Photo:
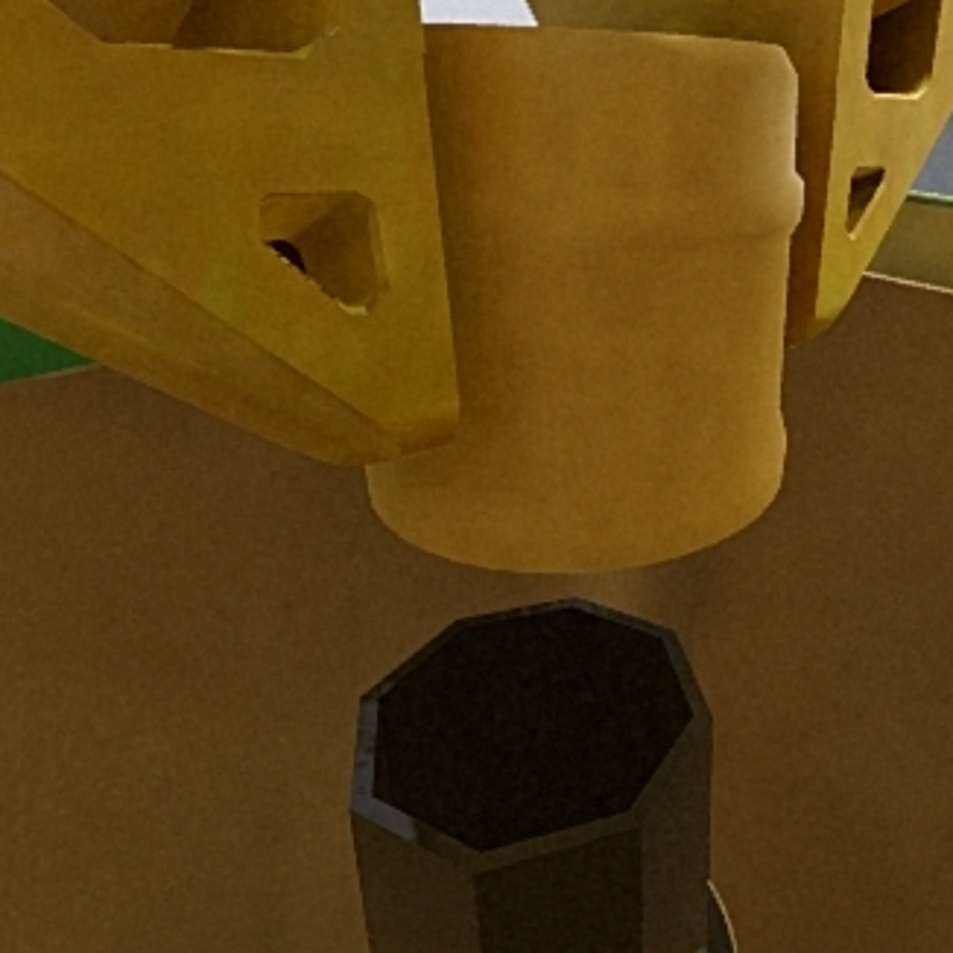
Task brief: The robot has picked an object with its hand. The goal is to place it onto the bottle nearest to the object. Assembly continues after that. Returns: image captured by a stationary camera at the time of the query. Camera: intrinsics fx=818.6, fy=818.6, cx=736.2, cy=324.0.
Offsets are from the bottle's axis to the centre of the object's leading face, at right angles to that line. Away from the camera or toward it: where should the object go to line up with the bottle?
Toward it
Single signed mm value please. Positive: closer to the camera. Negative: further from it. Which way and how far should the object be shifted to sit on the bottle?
8.9
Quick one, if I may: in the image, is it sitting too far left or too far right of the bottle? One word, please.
right
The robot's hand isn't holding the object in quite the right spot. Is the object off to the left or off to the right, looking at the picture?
It's off to the right.
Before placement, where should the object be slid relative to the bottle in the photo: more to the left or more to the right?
It should be slid more to the left.
